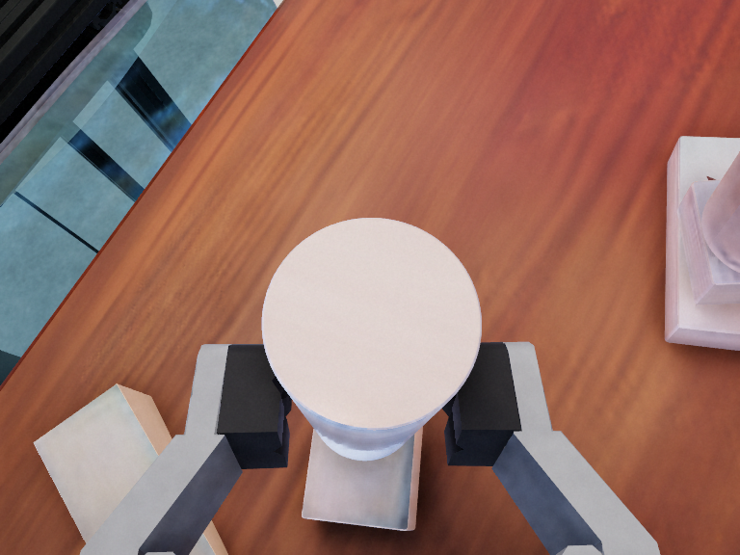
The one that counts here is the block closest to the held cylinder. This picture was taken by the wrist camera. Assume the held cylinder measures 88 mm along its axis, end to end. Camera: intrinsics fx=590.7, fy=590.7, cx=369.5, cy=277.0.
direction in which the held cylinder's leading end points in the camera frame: [-0.02, 0.34, 0.94]
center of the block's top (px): (366, 408)

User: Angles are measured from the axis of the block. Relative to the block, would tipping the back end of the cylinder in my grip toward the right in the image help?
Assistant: No

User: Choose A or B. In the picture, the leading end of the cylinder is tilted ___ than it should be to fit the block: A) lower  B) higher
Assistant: B

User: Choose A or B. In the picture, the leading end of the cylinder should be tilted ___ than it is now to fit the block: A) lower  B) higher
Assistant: A
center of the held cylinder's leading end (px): (364, 404)

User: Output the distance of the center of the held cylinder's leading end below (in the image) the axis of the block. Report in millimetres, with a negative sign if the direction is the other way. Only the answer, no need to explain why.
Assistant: -0.5

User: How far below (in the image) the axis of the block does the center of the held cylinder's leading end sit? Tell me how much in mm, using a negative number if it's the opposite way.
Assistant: -0.5
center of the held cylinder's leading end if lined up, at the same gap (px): (363, 406)
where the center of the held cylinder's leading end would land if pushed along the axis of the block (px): (367, 406)
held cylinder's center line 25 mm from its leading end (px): (366, 390)
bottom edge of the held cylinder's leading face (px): (364, 460)
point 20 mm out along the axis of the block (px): (349, 394)
